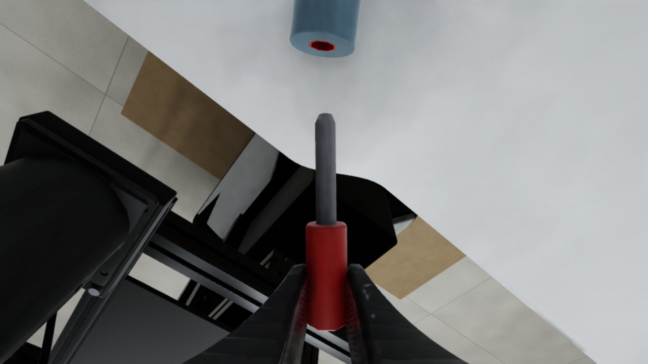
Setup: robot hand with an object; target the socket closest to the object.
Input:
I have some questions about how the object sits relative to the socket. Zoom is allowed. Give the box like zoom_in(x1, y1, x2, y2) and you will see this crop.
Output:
zoom_in(220, 20, 420, 220)
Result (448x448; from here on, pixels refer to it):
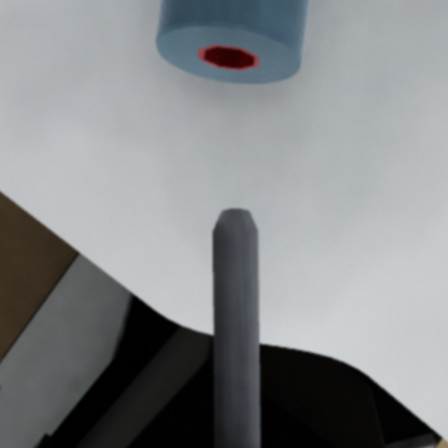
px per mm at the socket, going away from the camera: 2.2
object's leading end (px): (235, 210)
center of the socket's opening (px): (228, 58)

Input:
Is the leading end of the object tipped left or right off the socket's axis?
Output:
left
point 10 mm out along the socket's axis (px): (221, 118)
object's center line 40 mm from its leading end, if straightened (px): (208, 432)
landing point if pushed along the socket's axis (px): (253, 61)

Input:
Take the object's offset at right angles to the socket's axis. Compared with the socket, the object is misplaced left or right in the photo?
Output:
Right

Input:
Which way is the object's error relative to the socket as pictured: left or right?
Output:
Right

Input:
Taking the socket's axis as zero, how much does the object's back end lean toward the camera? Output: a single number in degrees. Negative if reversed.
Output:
5

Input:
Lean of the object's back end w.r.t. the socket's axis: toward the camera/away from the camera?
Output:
toward
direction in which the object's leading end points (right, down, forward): [-0.01, -1.00, -0.03]
